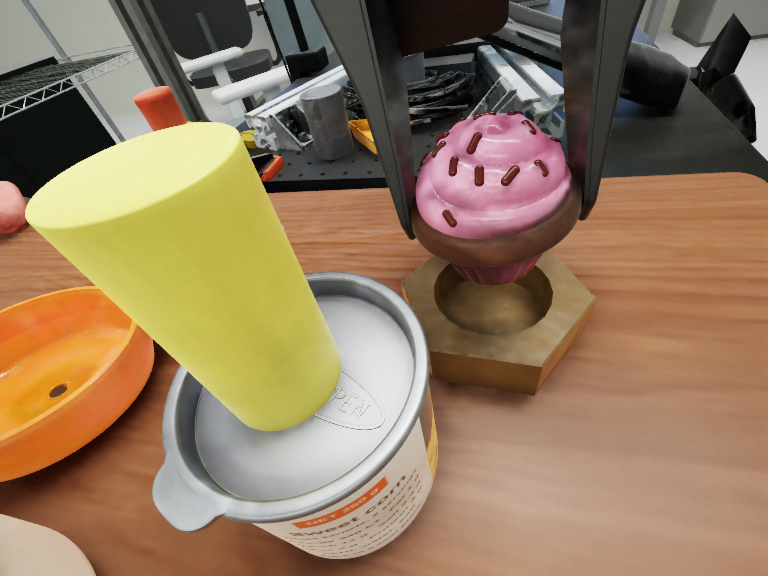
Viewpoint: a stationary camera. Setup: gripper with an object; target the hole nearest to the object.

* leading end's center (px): x=494, y=256
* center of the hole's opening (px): x=490, y=288
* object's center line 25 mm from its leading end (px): x=490, y=201
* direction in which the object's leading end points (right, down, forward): [0.28, 0.63, 0.72]
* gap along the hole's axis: 17.6 mm
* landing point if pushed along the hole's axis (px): x=491, y=289

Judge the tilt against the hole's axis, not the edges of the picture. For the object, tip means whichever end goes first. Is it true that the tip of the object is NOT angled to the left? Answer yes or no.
yes

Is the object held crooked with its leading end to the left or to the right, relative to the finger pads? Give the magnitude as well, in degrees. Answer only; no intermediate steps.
1° right

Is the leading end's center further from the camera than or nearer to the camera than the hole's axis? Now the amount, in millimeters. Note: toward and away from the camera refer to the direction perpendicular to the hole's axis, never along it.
0.2 mm nearer

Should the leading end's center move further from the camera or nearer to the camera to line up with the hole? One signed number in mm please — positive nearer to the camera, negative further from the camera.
-0.2

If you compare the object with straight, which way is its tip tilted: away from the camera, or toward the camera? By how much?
Away from the camera, 5 degrees
